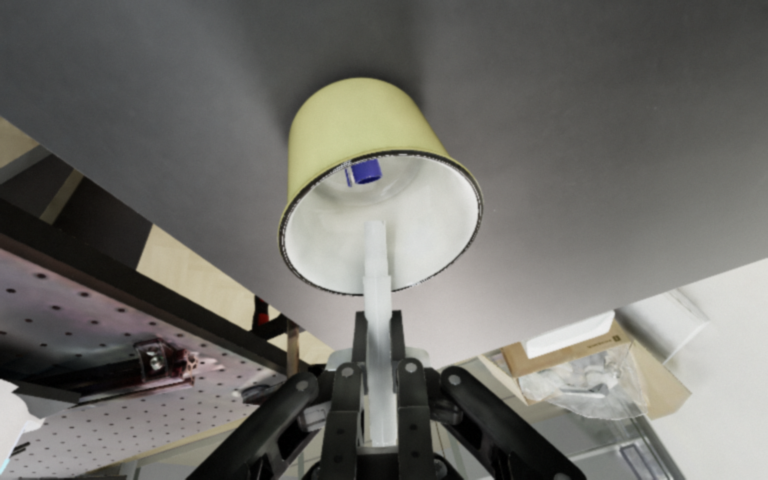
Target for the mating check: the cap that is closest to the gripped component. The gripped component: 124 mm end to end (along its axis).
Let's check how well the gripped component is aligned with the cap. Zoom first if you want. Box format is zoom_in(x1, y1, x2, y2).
zoom_in(260, 140, 440, 320)
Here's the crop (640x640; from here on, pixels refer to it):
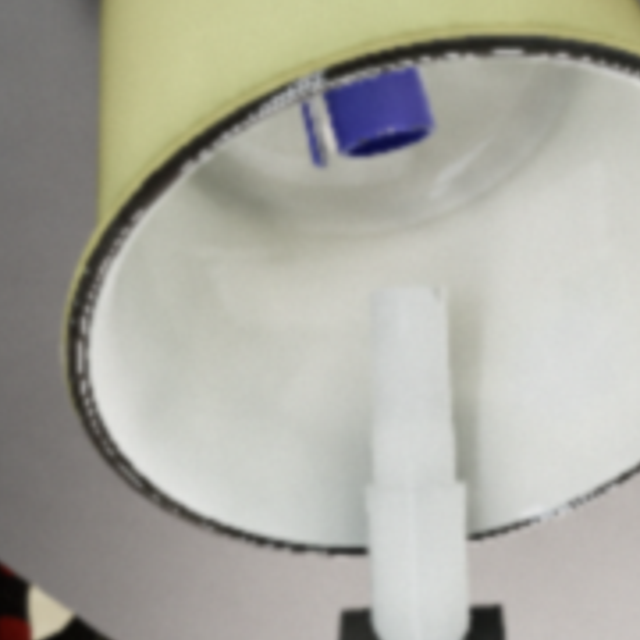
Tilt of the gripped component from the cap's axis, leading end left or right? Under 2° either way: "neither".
right
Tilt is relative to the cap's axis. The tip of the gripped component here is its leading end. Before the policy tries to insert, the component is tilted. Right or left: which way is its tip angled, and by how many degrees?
Right, 12 degrees
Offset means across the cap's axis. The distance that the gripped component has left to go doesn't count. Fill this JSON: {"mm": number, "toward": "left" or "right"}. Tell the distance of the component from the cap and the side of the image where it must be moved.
{"mm": 3.2, "toward": "right"}
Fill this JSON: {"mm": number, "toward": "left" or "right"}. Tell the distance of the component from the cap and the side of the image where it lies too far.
{"mm": 3.2, "toward": "left"}
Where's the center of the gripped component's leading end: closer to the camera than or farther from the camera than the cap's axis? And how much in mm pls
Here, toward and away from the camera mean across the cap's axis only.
Hard to tell from this view: probably between 2.0 mm closer and 10.0 mm farther. A closer look or another angle would help.
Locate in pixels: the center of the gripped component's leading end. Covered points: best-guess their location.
[406, 289]
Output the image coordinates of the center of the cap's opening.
[388, 143]
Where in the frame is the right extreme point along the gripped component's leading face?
[444, 288]
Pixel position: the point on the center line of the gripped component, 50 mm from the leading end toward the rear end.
[420, 614]
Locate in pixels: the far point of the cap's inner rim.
[390, 151]
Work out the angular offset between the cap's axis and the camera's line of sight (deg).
78°
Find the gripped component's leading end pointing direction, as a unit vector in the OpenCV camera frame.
[-0.04, -1.00, 0.02]
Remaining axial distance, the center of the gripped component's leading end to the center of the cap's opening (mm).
22.7 mm
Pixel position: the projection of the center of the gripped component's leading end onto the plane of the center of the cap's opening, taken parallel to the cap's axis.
[368, 148]
